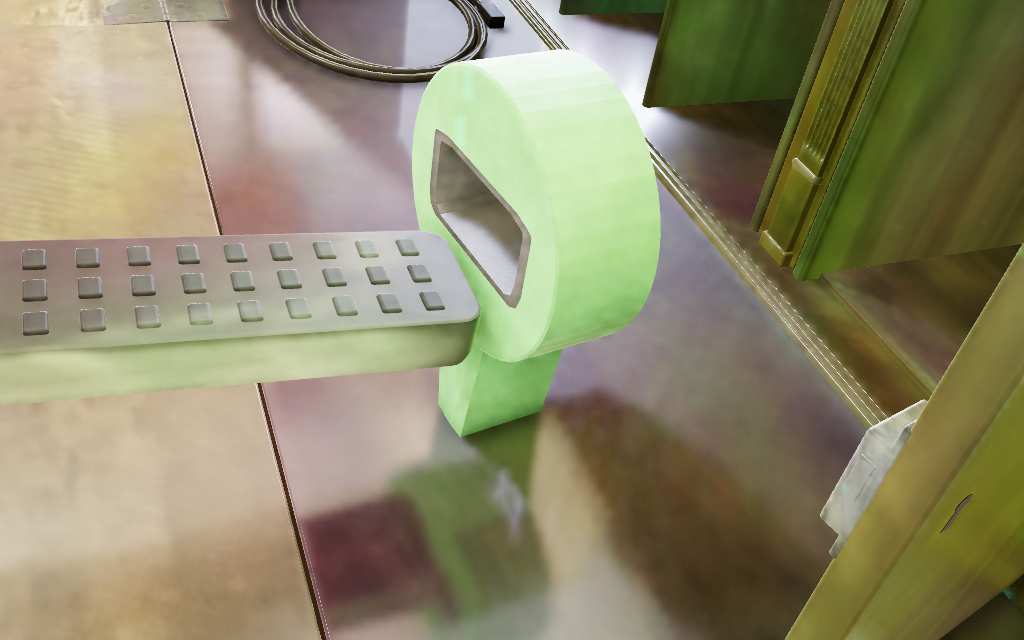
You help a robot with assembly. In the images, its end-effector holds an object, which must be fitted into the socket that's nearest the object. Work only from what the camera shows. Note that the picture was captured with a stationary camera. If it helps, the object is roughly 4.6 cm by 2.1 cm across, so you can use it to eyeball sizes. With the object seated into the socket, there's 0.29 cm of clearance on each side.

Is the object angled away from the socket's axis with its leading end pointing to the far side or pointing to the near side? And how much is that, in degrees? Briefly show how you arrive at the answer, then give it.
If it were straight, the object would be seen about 66° from end-on
It's seen about 69° from end-on
Its rear end leans 69 - 66 = 3° to the far side, so its leading end points to the near side
Answer: 3° to the near side
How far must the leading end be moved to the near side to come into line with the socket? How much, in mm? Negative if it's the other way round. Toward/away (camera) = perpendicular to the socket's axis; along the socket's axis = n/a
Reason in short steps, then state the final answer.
Leading end at (459, 295), socket at (475, 216)
Gap along the axis ≈ 4.7 mm
Pushed straight in, it lands at (472, 292)
Its miss has a component of 19.7 px to the far side
Scale that way ≈ 1.39 px/mm
Offset = 19.7 / 1.39 = 14.2 mm
Answer: 14.2
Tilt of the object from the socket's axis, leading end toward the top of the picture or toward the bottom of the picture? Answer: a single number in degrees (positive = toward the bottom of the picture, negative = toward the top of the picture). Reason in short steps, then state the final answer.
Leading end at (459, 295)
50 mm back along its center line: (299, 304)
If it were straight, that would be at (306, 333)
The difference has a component of 29.6 px toward the top of the picture
At about 3.44 px/mm, that's 29.6 / 3.44 = 8.6 mm
Its rear end leans asin(8.6 / 50) = 10° that way, so its leading end points toward the bottom of the picture
Answer: 10
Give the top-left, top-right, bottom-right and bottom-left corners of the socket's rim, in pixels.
(441, 135), (524, 229), (511, 302), (434, 206)
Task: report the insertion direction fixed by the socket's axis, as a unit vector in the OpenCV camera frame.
[0.86, -0.23, 0.45]
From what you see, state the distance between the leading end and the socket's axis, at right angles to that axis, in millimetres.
26.4
